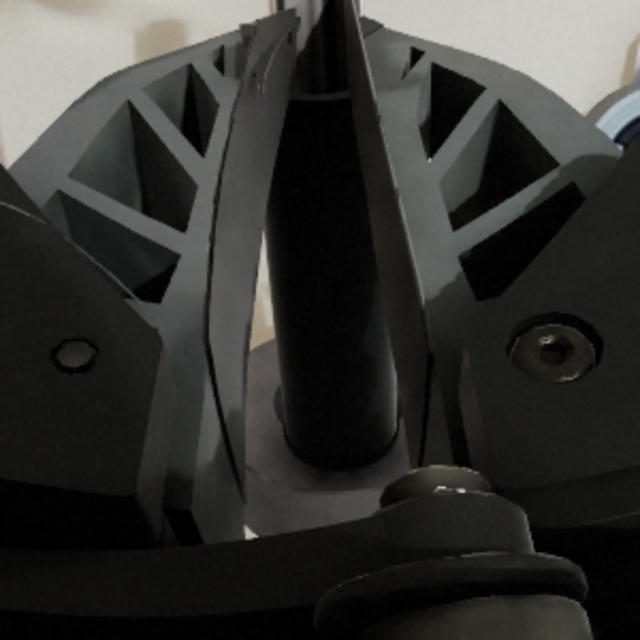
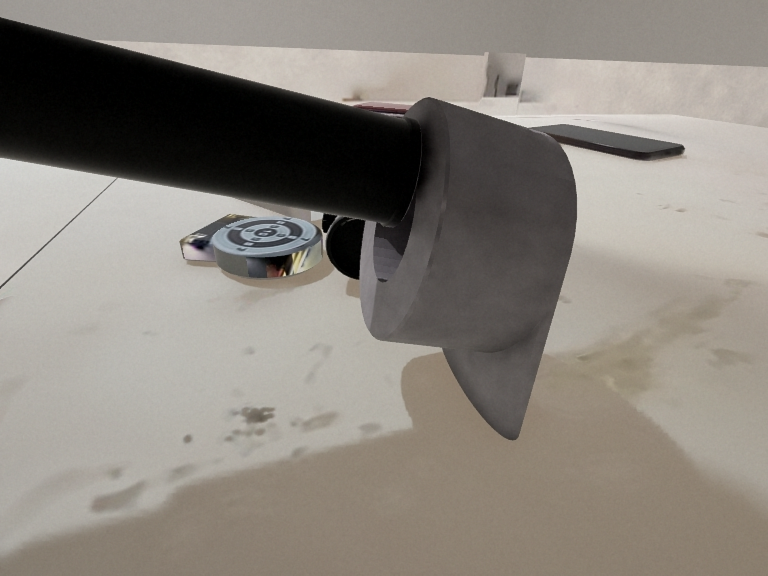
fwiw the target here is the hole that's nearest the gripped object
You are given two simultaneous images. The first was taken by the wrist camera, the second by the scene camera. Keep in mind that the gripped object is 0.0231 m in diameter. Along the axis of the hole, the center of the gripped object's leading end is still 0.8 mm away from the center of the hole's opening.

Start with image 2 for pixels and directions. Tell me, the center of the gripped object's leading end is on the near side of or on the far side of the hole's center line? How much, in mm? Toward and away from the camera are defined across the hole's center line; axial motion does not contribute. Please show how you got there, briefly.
Image 2: leading end at [402, 175], hole at [391, 222]
Image 1: leading end at [341, 432], hole at [339, 399]
Let g be the gap along the axis, d the offset away from image 2's camera, and s the offset downward in image 2
s ≈ -10.6 mm
In image 2 it looks -0.2 mm out along the axis: 0.96 g + 0.29 d + 0.02 s = -0.2
In image 1 it looks -0.1 mm across the axis (right is positive): 0.97 d - 0.22 s = -0.1
Solving: g = 0.8 mm, d = -2.5 mm
Final answer: Near side, 2.5 mm

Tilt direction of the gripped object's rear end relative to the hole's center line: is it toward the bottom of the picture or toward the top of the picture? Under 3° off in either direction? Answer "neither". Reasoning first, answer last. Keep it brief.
Leading end at [402, 175]
50 mm back along its center line: [146, 121]
If it were straight, that would be at [146, 111]
The difference has a component of 9.4 px toward the bottom of the picture
At about 5.75 px/mm, that's 9.4 / 5.75 = 1.6 mm
Its rear end leans asin(1.6 / 50) = 2° that way, so its leading end points toward the top of the picture
Final answer: neither

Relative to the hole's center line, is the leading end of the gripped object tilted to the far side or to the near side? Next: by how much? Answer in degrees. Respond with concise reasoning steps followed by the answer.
Leading end at [402, 175]
50 mm back along its center line: [146, 121]
If it were straight, that would be at [146, 111]
The difference has a component of 0.4 px to the far side
At about 1.8 px/mm, that's 0.4 / 1.8 = 0.2 mm
Its rear end leans asin(0.2 / 50) = 0° that way
Final answer: 0°
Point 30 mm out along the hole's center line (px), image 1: [333, 297]
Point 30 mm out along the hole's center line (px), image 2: [257, 194]
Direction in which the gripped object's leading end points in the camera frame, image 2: [0.95, 0.12, 0.28]
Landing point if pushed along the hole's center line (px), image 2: [405, 175]
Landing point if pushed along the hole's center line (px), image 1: [341, 434]

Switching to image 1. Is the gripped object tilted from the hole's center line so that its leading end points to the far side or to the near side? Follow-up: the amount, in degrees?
Near side, 2°

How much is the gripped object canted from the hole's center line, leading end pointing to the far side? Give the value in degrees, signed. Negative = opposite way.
-2

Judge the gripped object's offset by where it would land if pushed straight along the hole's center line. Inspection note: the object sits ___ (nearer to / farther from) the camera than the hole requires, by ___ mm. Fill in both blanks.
Nearer to, 10.9 mm

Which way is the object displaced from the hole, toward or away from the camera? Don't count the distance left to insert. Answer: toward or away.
toward
